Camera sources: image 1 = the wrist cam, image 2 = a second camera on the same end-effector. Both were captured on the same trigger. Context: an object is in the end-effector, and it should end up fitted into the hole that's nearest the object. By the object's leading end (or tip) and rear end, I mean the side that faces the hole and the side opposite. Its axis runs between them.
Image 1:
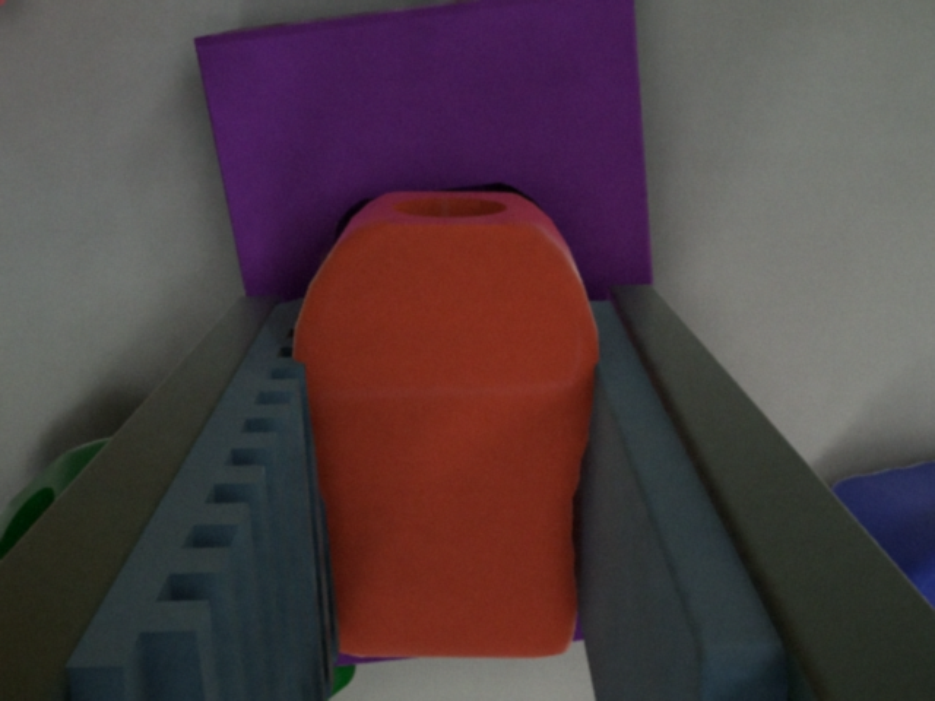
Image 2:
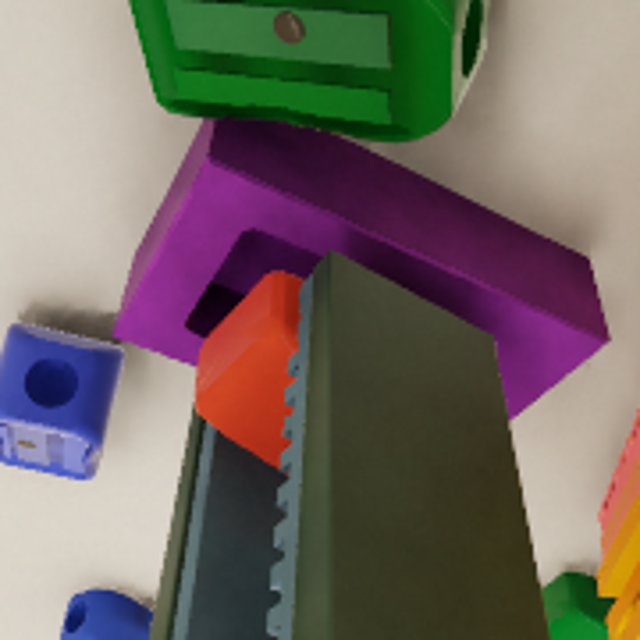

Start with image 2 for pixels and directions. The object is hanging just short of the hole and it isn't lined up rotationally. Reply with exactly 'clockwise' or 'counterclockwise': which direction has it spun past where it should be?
clockwise
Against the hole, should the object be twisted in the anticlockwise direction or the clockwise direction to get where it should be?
anticlockwise
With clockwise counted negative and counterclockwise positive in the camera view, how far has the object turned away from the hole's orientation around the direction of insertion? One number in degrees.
-7°
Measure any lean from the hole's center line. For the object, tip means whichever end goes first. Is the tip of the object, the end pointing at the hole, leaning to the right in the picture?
No
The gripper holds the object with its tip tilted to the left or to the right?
The tip is tilted to the left.
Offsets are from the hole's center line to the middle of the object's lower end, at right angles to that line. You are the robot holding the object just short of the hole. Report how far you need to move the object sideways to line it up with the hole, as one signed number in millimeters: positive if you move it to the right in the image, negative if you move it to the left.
-1.7 mm
